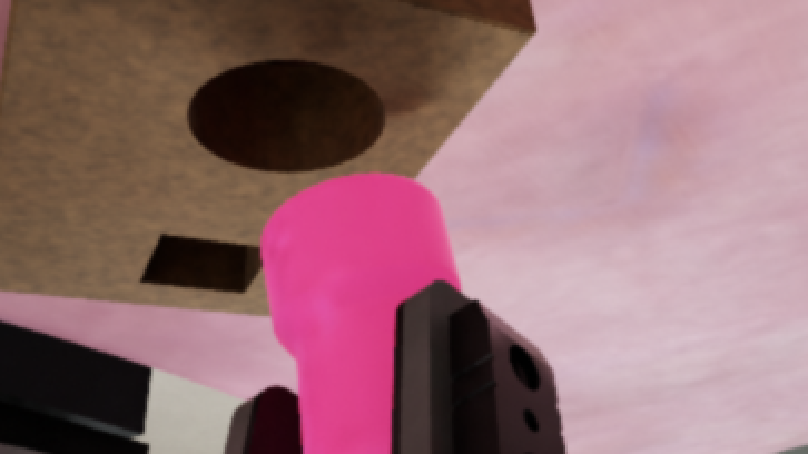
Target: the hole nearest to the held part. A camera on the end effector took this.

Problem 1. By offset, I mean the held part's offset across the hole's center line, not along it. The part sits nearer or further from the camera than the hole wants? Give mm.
Nearer, 2 mm.
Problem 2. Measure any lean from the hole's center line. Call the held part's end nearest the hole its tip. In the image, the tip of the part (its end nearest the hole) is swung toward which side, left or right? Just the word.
left
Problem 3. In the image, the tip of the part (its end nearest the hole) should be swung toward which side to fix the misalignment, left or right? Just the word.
right
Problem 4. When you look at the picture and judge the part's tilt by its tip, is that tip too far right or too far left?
The tip is too far left.
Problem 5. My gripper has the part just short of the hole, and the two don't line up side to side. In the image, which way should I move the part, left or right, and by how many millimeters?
Left, 12 mm
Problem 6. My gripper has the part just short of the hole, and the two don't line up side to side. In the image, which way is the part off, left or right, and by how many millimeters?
Right, 12 mm
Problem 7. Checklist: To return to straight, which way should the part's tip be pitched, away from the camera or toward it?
The tip should be pitched 5° toward the camera.
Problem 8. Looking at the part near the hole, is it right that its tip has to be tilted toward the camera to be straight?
Yes
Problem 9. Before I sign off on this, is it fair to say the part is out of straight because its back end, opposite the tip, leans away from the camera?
No
